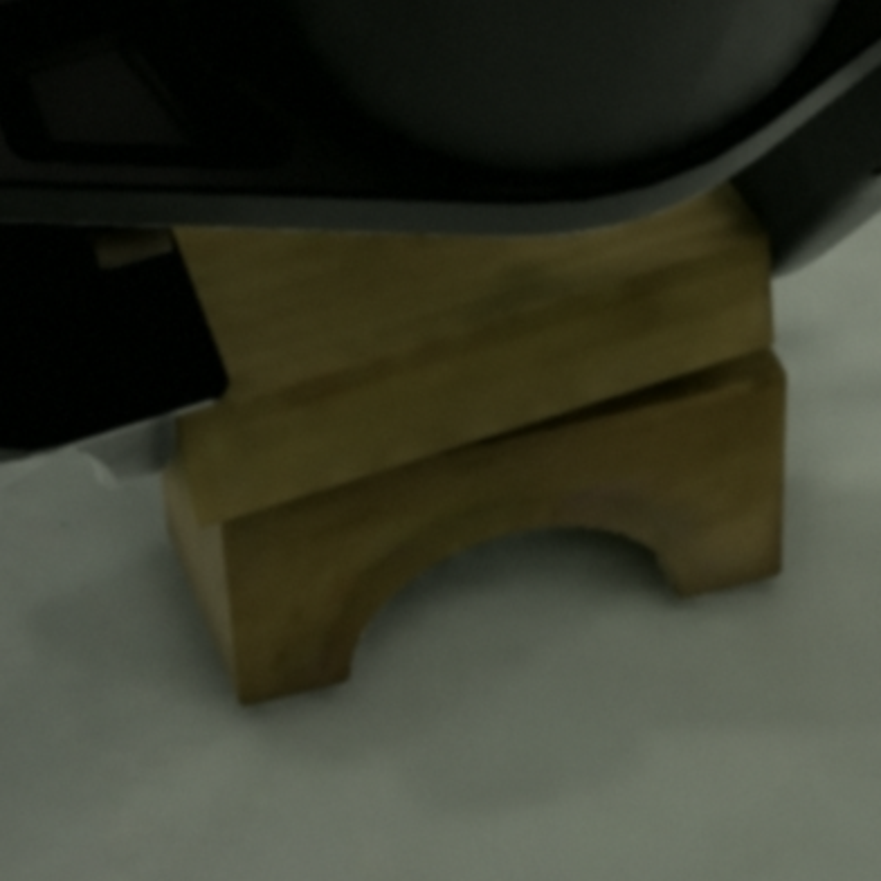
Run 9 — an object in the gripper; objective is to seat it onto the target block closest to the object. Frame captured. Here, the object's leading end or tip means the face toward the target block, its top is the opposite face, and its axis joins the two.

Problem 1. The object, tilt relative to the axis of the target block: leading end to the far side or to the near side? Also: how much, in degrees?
1 deg to the far side
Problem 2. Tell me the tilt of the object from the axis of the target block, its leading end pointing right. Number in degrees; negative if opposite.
4
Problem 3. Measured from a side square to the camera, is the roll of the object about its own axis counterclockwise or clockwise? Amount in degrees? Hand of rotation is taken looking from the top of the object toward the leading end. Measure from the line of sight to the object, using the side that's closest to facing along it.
15 deg counterclockwise
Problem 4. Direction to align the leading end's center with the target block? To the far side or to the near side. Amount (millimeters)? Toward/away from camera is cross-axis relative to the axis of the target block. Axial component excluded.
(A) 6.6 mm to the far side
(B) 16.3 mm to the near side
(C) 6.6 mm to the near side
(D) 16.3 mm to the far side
A
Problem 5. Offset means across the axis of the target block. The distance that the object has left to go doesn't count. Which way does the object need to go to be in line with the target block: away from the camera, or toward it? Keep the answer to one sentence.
It needs to go away from the camera.
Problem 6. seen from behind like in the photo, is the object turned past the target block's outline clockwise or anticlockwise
anticlockwise
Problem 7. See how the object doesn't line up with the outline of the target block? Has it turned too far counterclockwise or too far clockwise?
counterclockwise
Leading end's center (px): (442,351)
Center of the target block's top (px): (464,349)
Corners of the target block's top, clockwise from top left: (139,326), (691,205), (792,373), (217,507)
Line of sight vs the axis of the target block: 51 deg
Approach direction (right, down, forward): [-0.02, 0.72, 0.69]
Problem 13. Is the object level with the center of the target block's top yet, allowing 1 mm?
No
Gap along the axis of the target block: 5.3 mm
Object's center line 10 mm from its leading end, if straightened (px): (438,271)
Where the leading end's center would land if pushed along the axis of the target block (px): (444,392)
